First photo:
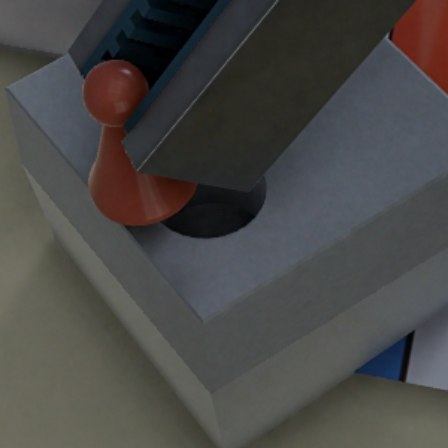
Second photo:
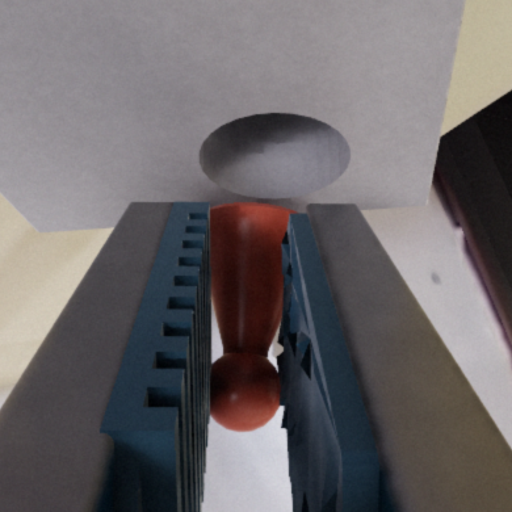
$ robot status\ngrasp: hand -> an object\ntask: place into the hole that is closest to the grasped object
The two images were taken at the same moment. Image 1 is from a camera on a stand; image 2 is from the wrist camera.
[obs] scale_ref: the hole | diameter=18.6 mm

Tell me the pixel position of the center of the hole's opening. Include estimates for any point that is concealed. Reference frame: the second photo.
[274, 160]

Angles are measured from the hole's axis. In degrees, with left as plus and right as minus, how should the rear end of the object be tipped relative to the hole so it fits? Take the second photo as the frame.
-4°

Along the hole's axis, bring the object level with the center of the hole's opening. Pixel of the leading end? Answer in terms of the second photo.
[255, 198]

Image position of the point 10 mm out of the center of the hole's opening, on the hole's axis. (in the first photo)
[203, 150]

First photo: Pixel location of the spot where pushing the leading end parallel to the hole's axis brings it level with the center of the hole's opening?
[147, 202]

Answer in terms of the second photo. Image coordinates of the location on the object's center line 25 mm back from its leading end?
[240, 420]

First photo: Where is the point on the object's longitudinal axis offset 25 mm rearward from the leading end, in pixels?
[110, 77]

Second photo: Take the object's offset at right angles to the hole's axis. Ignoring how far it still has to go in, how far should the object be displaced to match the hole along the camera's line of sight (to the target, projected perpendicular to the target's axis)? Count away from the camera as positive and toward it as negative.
-9 mm

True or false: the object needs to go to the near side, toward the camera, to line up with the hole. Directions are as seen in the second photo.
True

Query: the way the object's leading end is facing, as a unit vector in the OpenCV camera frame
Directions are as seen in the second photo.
[0.08, -0.93, 0.36]

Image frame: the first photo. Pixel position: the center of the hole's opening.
[207, 190]

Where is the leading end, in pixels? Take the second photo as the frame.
[255, 227]

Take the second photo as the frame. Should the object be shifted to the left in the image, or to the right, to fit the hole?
It should be shifted to the right.

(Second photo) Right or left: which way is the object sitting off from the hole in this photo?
left

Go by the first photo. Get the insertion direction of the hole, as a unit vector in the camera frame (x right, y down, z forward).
[0.09, 0.59, 0.80]

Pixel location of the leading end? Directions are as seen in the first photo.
[145, 184]

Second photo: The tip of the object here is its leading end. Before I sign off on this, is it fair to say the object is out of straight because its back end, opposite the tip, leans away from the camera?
Yes

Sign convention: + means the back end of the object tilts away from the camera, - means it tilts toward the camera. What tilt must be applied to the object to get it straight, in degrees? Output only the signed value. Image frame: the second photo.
-5

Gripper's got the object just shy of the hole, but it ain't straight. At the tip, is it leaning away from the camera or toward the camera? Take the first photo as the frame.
Toward

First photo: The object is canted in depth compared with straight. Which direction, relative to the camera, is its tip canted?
Toward the camera
